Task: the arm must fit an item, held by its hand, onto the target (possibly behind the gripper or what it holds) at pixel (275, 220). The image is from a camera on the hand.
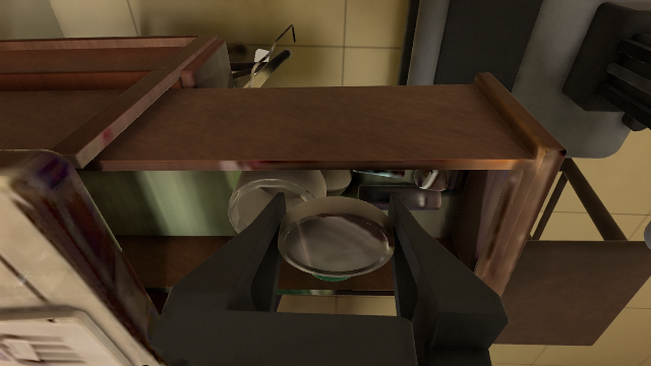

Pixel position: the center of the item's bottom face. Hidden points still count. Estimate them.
(336, 232)

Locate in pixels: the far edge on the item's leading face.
(328, 261)

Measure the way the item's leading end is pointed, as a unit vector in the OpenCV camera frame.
[0.04, -0.73, 0.68]

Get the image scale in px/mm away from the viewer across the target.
1.4

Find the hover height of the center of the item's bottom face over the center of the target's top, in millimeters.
13.6 mm

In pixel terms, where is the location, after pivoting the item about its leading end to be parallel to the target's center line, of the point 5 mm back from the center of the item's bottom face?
(335, 240)

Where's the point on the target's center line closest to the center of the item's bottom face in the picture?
(271, 239)

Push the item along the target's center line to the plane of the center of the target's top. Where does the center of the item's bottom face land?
(336, 213)

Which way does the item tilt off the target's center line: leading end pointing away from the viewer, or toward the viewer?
toward

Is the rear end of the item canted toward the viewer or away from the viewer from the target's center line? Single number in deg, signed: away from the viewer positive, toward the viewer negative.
10

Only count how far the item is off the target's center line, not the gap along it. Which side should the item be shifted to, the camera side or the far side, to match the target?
The far side, 9.5 mm.

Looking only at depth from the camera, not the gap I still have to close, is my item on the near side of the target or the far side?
It's on the near side.

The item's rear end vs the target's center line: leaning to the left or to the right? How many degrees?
right, 1 degree

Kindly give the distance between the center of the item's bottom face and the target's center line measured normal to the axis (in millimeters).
31.8 mm
